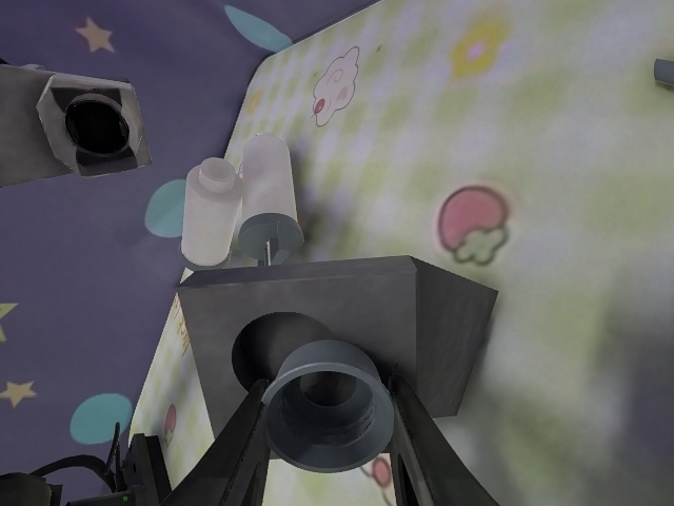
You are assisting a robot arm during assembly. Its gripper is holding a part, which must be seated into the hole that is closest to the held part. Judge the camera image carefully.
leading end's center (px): (328, 382)
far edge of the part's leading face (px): (321, 422)
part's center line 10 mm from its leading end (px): (327, 407)
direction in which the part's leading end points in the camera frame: [0.00, -0.30, 0.95]
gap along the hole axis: 1 mm
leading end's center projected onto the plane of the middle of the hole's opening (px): (328, 379)

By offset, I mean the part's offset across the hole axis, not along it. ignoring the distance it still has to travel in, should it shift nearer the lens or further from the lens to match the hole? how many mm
nearer the lens, 4 mm

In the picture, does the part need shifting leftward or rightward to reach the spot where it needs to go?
It needs shifting leftward.
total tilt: 1 degree
